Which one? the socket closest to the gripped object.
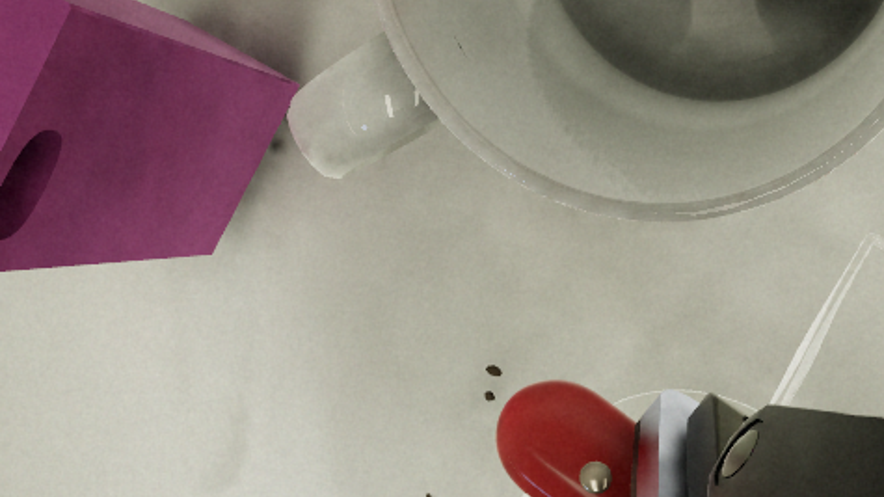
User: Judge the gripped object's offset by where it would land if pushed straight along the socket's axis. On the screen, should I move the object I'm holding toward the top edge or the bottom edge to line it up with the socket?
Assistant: bottom
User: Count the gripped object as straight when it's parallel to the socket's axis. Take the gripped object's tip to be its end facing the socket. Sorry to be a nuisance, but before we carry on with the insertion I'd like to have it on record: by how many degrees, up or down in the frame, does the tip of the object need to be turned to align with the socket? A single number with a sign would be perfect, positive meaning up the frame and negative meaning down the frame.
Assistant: -7°
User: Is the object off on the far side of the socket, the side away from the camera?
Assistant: No
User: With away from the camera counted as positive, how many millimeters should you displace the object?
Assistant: 3 mm
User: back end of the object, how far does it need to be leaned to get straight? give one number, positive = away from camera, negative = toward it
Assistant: +2°
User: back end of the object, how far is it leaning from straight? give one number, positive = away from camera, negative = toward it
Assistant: -2°
